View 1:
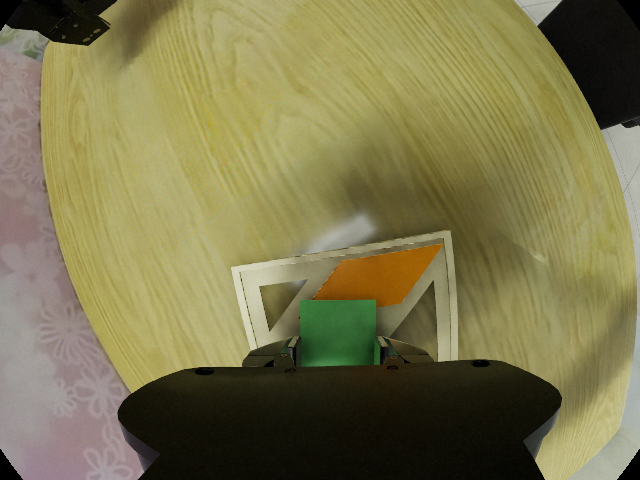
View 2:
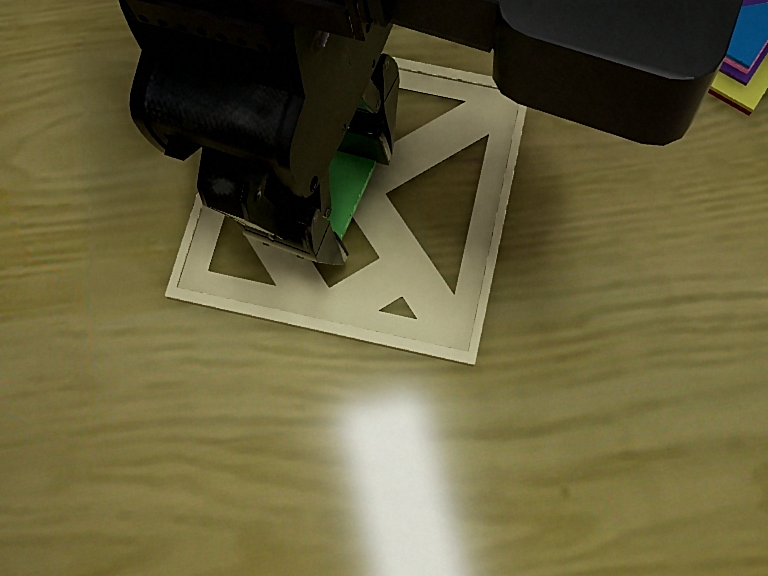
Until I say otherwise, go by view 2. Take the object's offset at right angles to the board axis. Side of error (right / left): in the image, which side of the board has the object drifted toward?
Left

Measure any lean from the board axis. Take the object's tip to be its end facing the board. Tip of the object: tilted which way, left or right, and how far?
9° to the right

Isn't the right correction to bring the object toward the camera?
No

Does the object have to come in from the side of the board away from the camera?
No

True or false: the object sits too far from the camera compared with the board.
False

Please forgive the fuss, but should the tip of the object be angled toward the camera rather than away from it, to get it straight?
No

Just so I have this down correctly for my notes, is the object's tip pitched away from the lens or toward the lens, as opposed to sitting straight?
Toward

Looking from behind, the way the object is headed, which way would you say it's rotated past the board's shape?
Clockwise.
